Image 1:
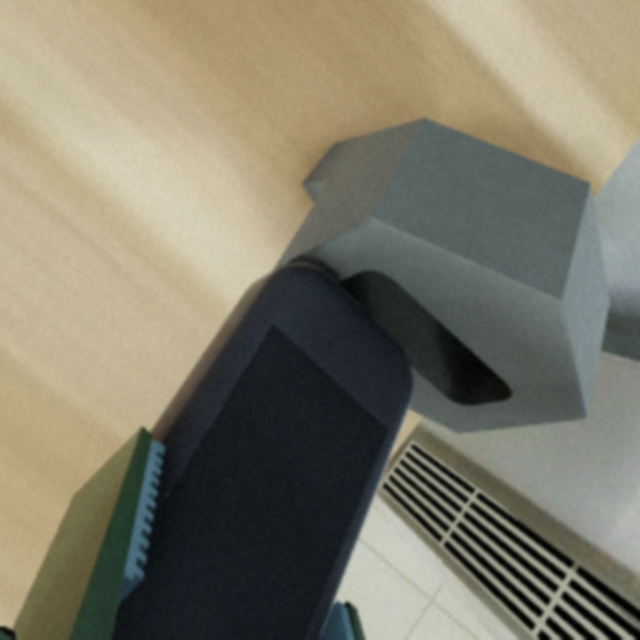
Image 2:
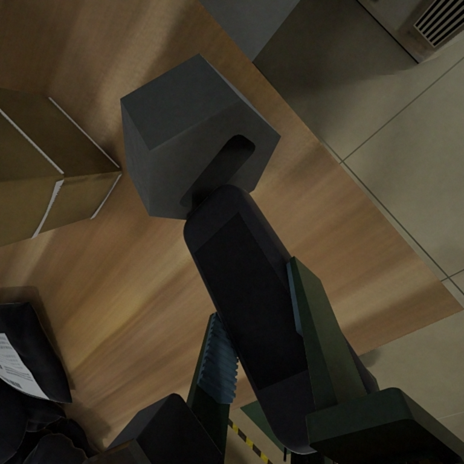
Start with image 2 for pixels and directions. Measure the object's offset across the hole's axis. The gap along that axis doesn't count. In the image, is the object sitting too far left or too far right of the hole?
Left
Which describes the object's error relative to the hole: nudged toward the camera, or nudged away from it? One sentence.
It's nudged away from the camera.
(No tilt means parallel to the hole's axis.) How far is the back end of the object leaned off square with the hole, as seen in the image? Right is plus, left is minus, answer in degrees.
-3°
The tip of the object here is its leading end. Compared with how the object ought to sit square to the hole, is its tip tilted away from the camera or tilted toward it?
Away from the camera
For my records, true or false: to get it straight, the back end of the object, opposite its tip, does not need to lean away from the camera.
False
